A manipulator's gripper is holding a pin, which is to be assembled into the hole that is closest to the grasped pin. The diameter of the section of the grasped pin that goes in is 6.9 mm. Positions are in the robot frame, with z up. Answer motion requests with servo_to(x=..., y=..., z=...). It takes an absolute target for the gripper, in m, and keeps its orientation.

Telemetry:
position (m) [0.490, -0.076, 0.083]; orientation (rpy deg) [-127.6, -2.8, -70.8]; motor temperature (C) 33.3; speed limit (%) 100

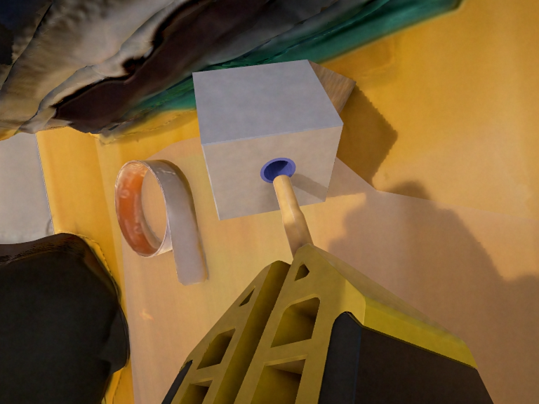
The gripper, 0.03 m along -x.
servo_to(x=0.460, y=-0.076, z=0.083)
